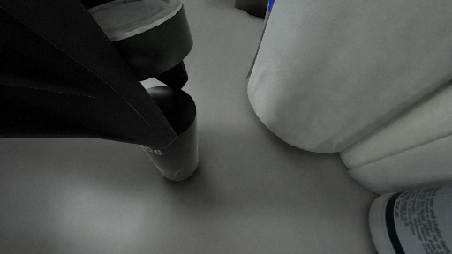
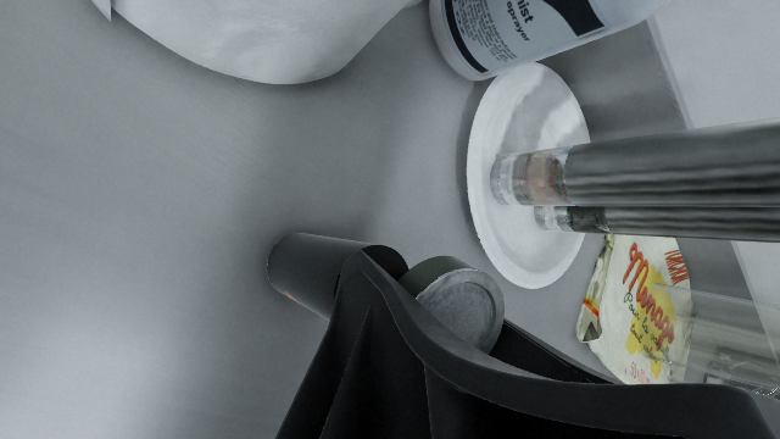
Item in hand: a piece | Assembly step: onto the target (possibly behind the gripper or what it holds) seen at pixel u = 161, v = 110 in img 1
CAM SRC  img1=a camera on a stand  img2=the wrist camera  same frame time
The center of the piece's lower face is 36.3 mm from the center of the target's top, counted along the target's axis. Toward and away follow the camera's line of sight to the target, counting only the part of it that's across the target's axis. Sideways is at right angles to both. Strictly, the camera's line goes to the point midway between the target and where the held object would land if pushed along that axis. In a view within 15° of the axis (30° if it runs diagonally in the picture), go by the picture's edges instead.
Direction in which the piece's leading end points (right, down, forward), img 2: [-0.44, -0.24, 0.86]
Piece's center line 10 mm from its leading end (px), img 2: (451, 325)
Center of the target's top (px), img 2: (375, 291)
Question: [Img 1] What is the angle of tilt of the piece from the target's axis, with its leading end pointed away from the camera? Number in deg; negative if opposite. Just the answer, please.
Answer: -11
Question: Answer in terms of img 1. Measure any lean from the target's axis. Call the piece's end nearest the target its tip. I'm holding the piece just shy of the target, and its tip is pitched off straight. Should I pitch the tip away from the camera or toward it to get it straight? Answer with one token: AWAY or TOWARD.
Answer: AWAY
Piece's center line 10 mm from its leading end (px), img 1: (125, 22)
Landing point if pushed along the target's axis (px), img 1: (162, 110)
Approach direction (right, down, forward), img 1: [-0.14, 0.53, 0.84]
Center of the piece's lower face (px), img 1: (142, 52)
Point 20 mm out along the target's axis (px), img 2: (404, 301)
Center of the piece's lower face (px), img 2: (434, 310)
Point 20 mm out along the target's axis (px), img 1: (152, 84)
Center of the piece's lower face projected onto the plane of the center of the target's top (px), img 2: (375, 290)
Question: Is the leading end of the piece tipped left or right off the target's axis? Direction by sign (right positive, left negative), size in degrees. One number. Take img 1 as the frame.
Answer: 11
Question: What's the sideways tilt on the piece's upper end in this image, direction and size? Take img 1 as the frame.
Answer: Left, 11°
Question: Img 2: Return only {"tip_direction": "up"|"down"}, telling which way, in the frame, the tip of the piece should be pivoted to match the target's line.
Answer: {"tip_direction": "down"}
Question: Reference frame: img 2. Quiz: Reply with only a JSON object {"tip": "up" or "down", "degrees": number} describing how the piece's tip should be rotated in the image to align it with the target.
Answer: {"tip": "down", "degrees": 15}
